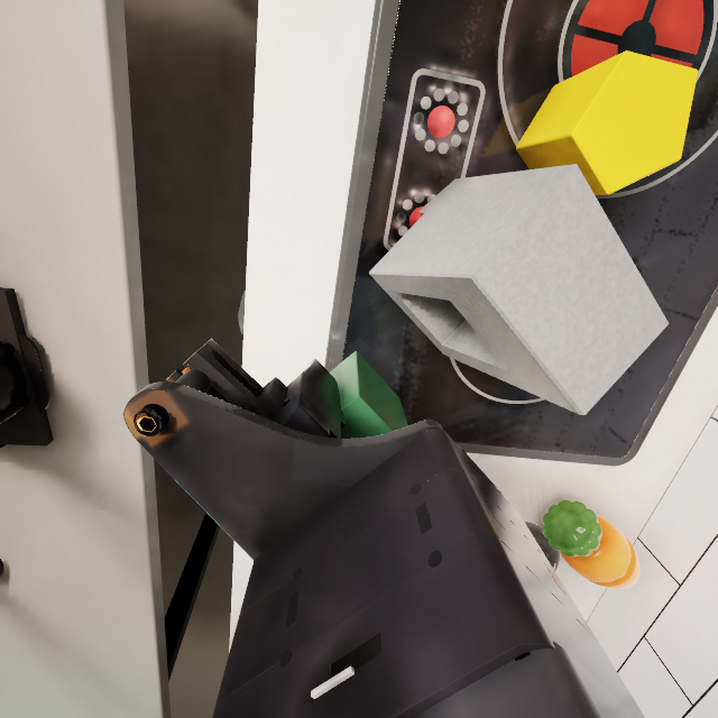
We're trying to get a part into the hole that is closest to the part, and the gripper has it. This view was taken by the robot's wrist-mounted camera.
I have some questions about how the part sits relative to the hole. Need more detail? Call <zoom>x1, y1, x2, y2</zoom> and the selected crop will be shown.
<zoom>290, 220, 580, 510</zoom>
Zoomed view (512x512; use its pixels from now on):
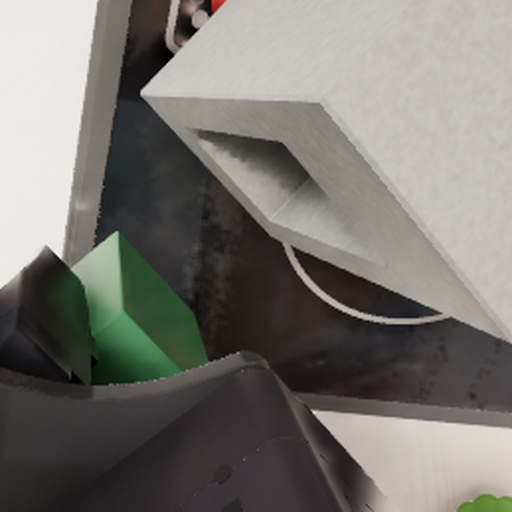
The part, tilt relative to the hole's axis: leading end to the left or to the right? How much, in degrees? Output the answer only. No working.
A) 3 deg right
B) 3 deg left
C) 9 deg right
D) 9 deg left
C
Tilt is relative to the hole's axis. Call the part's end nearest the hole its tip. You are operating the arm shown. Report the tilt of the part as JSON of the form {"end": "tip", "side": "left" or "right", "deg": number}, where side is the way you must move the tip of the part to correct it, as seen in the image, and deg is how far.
{"end": "tip", "side": "left", "deg": 9}
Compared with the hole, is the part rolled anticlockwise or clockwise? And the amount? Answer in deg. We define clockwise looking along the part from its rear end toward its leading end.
anticlockwise, 4 deg
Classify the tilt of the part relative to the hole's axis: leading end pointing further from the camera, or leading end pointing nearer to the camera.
nearer
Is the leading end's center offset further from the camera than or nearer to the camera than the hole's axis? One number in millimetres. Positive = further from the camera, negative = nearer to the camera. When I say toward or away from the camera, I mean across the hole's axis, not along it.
-3.4
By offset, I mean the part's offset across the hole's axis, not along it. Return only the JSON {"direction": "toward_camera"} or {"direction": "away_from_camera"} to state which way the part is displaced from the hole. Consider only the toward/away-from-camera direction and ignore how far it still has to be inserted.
{"direction": "toward_camera"}
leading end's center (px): [165, 312]
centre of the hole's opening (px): [274, 189]
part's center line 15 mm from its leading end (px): [104, 359]
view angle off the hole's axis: 77 deg
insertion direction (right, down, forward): [0.68, -0.73, 0.02]
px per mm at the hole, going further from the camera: 1.2
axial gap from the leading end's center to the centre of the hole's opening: 31.5 mm
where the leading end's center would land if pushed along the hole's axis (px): [280, 189]
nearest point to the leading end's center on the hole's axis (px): [162, 309]
